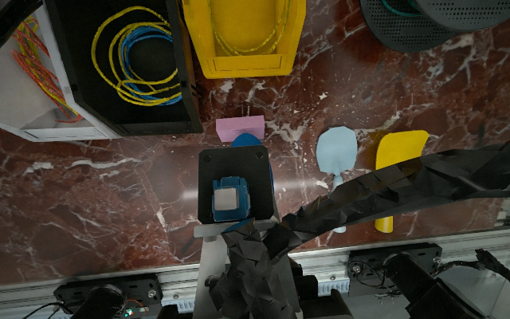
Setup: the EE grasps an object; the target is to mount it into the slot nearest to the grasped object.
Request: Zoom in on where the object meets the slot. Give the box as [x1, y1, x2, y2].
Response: [210, 70, 310, 170]
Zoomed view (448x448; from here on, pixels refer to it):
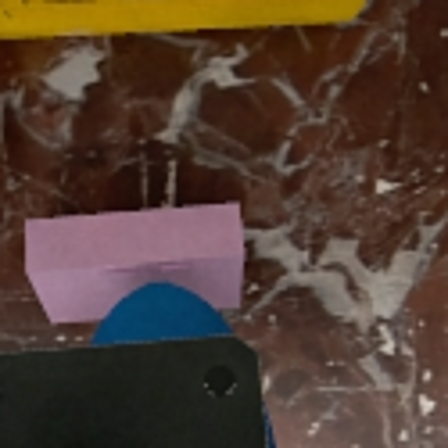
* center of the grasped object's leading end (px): (158, 282)
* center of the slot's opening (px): (155, 268)
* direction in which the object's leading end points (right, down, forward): [-0.08, -0.94, 0.32]
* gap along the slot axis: 4.8 mm
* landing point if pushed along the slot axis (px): (156, 268)
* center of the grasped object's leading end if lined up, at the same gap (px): (156, 282)
